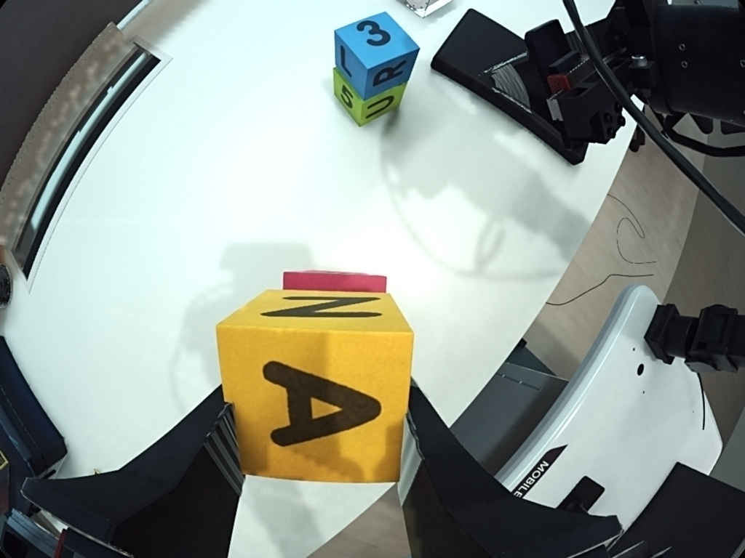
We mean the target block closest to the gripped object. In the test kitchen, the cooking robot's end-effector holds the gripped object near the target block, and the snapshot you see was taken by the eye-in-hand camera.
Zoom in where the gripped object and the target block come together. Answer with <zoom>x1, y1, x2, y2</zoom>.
<zoom>180, 170, 450, 440</zoom>
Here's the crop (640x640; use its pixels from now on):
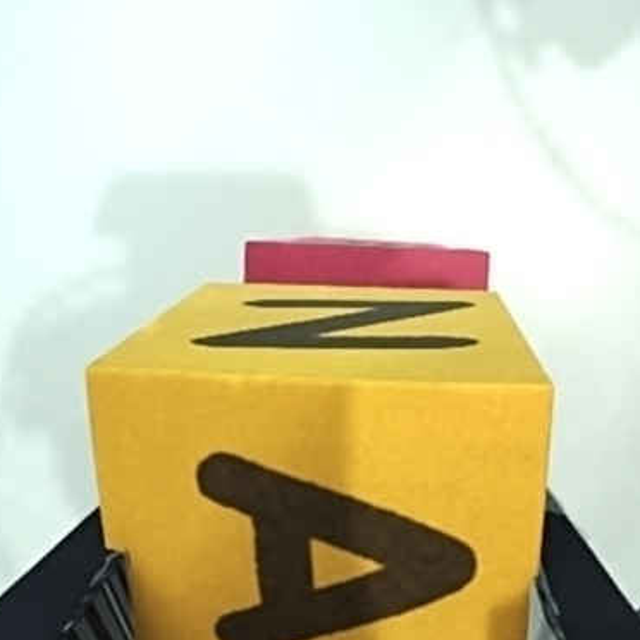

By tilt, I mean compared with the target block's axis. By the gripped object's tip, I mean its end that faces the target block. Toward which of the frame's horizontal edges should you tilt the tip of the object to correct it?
Toward the bottom edge

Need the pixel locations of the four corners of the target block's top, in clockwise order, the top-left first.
(243, 239), (491, 250), (479, 489), (241, 479)

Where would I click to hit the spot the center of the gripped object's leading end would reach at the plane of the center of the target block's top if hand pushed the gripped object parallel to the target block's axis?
(355, 395)

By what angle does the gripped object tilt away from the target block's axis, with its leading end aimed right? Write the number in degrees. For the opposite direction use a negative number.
1

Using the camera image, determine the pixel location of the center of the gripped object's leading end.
(349, 425)

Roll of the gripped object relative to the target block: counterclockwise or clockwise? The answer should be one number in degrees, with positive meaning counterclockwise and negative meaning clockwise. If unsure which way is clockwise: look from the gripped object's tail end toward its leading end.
1

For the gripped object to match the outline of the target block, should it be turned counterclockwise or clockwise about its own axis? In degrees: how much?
clockwise, 1 deg

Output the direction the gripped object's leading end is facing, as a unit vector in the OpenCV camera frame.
[-0.06, -0.14, 0.99]

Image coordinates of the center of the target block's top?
(362, 369)

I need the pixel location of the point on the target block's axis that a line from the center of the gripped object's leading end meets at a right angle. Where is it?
(356, 394)

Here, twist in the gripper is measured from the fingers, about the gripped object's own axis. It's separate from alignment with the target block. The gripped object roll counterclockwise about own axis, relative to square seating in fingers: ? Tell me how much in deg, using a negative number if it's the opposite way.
0

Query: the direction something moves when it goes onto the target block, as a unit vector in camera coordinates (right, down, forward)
[-0.08, -0.03, 1.00]

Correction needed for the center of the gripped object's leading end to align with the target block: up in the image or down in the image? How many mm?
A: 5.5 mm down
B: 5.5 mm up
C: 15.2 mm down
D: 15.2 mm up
B

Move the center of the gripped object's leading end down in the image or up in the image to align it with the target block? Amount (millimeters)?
up, 5.5 mm

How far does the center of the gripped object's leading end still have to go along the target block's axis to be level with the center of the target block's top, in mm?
Can't tell exactly from nearly end-on: roughly 17 to 33 mm. A side view would settle it.
